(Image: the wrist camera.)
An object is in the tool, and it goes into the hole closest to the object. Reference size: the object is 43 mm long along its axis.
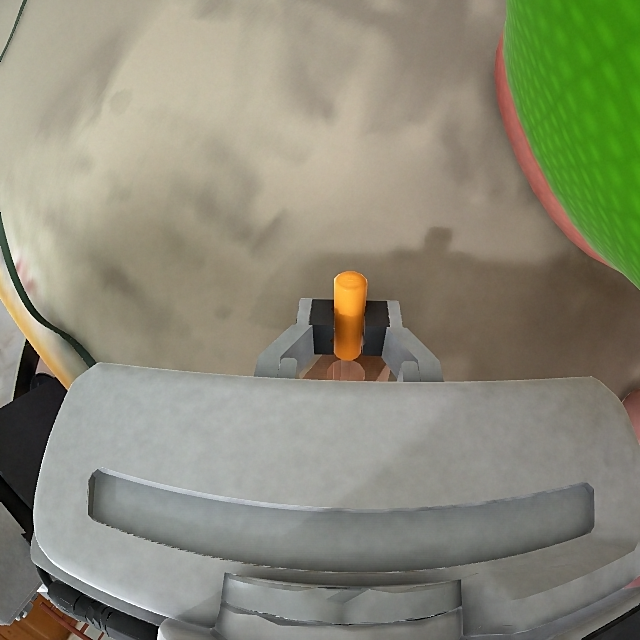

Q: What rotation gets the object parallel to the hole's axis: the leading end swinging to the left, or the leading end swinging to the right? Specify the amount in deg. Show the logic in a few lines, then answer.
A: Leading end at (347, 351)
30 mm back along its center line: (349, 305)
If it were straight, that would be at (350, 304)
The difference has a component of 0.4 px to the left
At about 2.48 px/mm, that's 0.4 / 2.48 = 0.2 mm
Its rear end leans asin(0.2 / 30) = 0° that way
Answer: 0°
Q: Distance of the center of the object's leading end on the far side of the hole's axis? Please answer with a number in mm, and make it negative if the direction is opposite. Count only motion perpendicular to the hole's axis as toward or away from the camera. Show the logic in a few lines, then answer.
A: Leading end at (347, 351), hole at (345, 374)
Gap along the axis ≈ 6.3 mm
Pushed straight in, it lands at (346, 359)
Its miss has a component of 14.4 px further from the camera
Scale that way ≈ 1.68 px/mm
Offset = 14.4 / 1.68 = 8.6 mm
Answer: 8.6
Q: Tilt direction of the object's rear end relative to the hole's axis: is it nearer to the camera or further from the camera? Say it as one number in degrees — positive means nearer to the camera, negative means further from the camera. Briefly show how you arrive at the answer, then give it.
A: Leading end at (347, 351)
30 mm back along its center line: (349, 305)
If it were straight, that would be at (350, 304)
The difference has a component of 0.5 px nearer to the camera
At about 1.68 px/mm, that's 0.5 / 1.68 = 0.3 mm
Its rear end leans asin(0.3 / 30) = 1° that way, so its leading end points further from the camera
Answer: 1
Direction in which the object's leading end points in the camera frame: [0.03, 0.69, 0.72]
